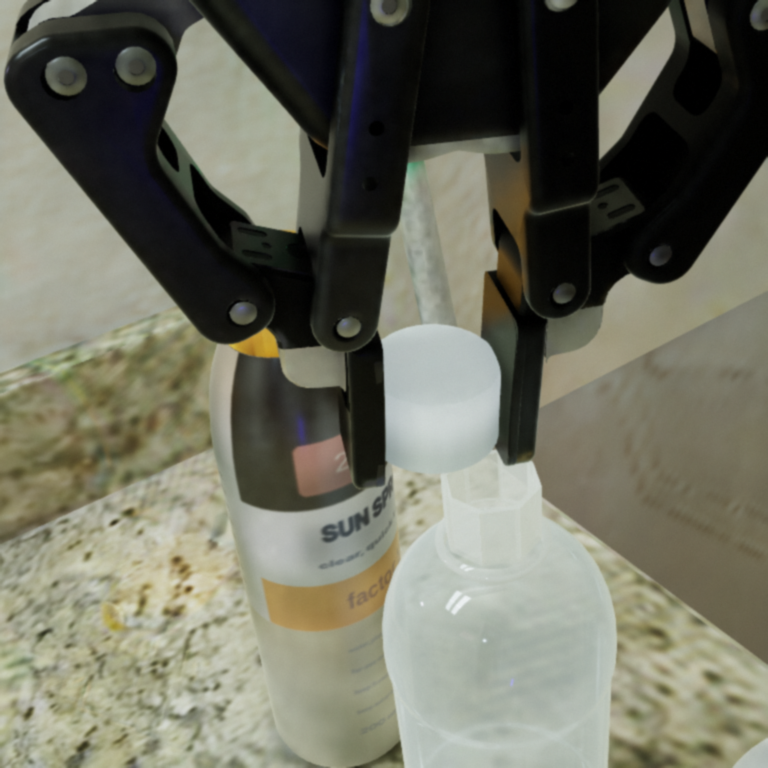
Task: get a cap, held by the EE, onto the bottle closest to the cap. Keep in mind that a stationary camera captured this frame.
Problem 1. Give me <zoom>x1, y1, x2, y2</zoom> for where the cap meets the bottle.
<zoom>260, 290, 610, 640</zoom>
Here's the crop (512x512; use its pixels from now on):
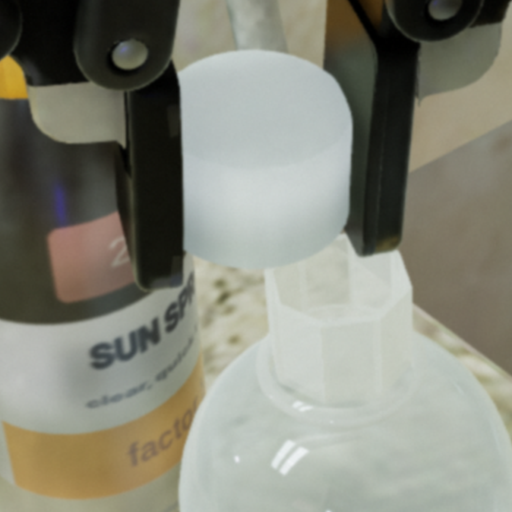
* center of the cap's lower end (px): (252, 203)
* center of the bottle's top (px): (336, 278)
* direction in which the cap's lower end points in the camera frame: [0.02, 0.79, 0.62]
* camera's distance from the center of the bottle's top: 23.1 cm
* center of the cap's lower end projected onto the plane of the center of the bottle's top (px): (260, 299)
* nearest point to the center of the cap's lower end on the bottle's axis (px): (331, 182)
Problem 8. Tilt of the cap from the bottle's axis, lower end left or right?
left
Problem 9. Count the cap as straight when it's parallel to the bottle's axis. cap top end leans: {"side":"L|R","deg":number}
{"side":"R","deg":5}
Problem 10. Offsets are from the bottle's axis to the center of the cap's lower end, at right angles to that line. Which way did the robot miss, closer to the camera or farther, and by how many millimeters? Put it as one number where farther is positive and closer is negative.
-4.0 mm
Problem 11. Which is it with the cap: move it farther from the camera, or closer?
Move it farther from the camera, 4.0 mm.
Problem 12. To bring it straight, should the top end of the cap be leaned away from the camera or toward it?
Lean it 4 degrees away from the camera.
